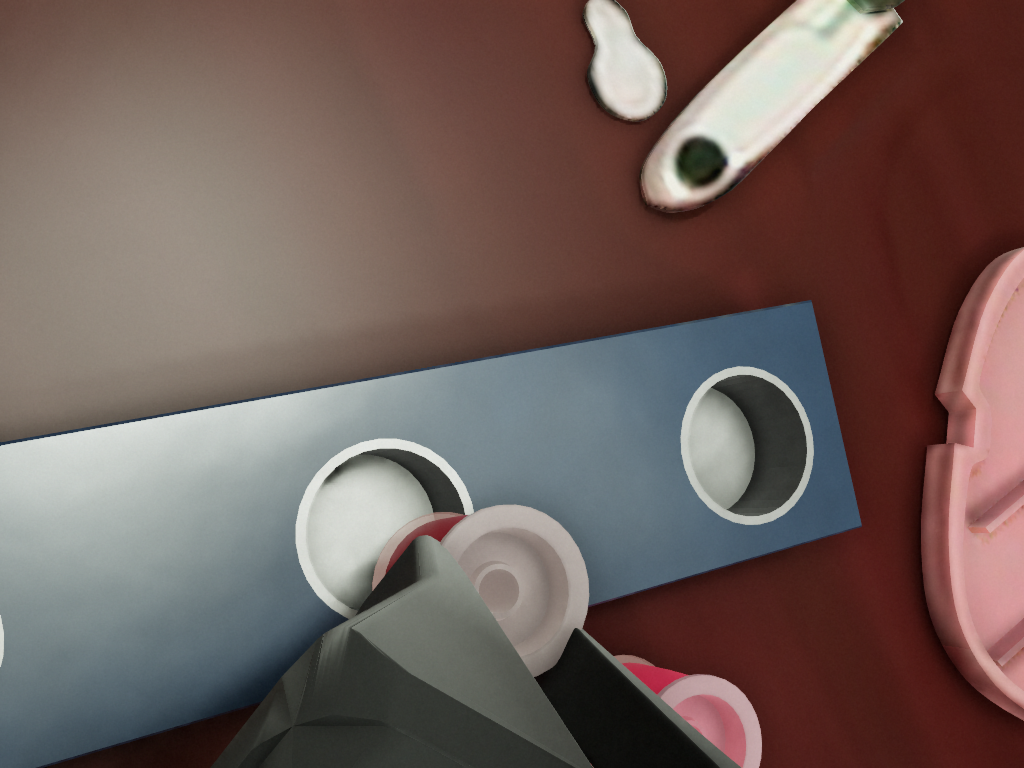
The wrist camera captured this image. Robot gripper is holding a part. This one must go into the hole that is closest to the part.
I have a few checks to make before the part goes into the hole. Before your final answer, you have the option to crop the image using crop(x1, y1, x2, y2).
crop(200, 290, 650, 740)
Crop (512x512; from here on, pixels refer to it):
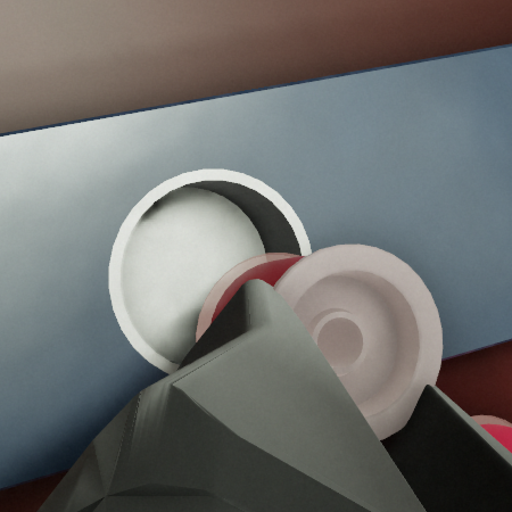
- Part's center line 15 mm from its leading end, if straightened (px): (314, 344)
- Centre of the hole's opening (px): (214, 274)
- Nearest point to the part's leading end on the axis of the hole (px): (217, 274)
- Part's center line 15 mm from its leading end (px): (315, 340)
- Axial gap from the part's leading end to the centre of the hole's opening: 1.4 mm
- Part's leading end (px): (276, 337)

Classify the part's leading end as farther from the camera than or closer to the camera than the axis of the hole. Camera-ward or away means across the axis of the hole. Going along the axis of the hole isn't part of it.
Farther
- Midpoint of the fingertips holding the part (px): (312, 368)
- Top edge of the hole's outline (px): (227, 180)
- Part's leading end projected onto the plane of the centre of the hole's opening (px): (272, 336)
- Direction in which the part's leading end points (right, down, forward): [-0.38, 0.15, 0.91]

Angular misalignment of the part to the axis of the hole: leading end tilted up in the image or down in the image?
Down
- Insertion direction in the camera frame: [-0.38, 0.12, 0.92]
